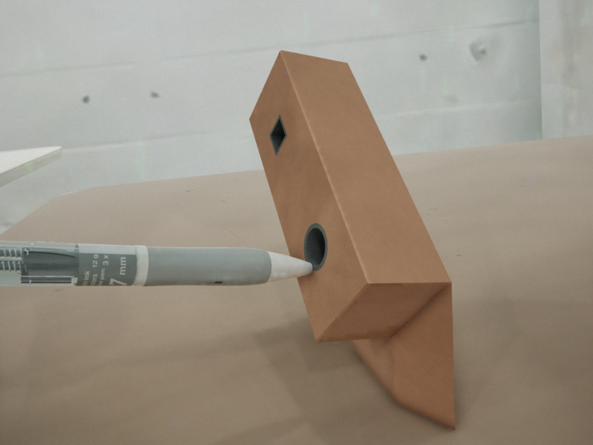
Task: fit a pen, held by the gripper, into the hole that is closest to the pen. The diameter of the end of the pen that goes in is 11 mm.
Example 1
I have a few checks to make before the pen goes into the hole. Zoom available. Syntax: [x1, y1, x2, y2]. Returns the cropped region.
[210, 180, 380, 350]
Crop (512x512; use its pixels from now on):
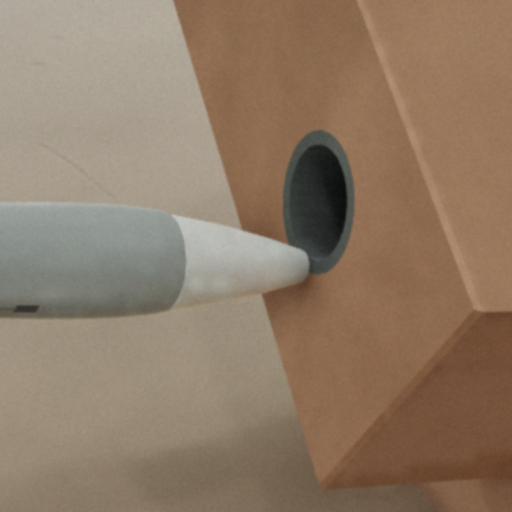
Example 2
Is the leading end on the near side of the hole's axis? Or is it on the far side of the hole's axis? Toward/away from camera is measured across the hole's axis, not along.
Far side
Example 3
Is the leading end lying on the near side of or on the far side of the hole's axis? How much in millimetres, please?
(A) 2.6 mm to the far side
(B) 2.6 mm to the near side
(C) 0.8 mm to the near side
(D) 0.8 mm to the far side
A
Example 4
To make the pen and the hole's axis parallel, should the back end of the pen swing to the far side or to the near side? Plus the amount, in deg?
1.4 deg to the far side
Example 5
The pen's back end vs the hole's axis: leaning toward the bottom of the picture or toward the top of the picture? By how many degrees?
1.0 deg up
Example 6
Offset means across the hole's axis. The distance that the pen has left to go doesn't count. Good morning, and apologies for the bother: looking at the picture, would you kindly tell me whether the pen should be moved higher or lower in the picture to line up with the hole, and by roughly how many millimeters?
Higher, by 6.5 mm
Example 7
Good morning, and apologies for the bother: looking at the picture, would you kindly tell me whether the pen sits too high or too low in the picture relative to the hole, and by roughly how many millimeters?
Too low, by 6.5 mm
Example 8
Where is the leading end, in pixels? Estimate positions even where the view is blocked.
[302, 265]
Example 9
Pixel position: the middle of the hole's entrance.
[317, 201]
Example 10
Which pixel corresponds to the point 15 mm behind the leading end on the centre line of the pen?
[169, 263]
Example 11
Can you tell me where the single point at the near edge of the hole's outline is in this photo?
[347, 201]
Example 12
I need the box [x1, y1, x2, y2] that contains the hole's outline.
[289, 144, 346, 259]
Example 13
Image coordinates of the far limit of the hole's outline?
[289, 202]
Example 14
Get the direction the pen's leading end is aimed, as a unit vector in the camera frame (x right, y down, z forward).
[0.87, 0.05, 0.48]
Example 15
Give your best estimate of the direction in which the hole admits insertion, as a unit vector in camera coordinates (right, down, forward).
[0.89, 0.04, 0.46]
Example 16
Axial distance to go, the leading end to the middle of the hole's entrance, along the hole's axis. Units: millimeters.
0.3 mm
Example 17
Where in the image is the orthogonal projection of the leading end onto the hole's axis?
[315, 201]
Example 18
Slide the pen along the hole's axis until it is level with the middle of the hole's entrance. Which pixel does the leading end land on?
[304, 265]
